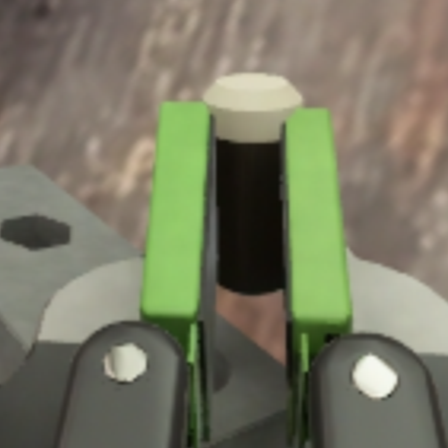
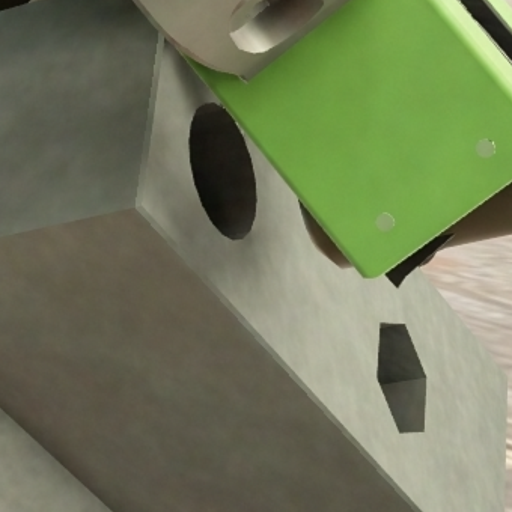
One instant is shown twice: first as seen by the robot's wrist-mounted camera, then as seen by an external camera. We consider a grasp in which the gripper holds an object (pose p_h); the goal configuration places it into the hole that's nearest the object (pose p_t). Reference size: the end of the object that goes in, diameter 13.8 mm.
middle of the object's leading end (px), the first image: (252, 279)
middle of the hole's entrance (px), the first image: (179, 363)
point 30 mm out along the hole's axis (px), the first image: (206, 168)
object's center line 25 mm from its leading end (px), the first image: (252, 114)
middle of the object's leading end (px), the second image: (312, 206)
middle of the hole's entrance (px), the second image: (223, 170)
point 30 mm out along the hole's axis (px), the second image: (488, 111)
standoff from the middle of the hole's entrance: 12.6 mm
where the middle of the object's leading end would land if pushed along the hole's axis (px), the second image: (203, 229)
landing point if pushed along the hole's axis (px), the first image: (240, 357)
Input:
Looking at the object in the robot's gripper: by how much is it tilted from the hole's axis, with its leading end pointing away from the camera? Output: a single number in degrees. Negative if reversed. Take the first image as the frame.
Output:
-0.6
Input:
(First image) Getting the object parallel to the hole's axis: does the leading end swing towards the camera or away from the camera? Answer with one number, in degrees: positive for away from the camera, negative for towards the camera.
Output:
0.6
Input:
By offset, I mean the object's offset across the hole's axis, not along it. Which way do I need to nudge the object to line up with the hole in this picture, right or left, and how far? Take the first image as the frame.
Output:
Left, 8.7 mm
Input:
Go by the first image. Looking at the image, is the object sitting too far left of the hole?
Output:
No
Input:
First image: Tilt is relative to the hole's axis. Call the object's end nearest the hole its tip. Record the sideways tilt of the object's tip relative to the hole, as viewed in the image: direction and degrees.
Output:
Right, 8.2°
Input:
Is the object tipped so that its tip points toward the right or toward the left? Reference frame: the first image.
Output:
Its tip points toward the right.
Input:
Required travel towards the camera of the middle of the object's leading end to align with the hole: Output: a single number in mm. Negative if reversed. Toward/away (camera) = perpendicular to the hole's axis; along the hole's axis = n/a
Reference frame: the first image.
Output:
4.5
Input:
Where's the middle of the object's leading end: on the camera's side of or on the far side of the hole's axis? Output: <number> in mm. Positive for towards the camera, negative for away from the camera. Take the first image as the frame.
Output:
-4.5
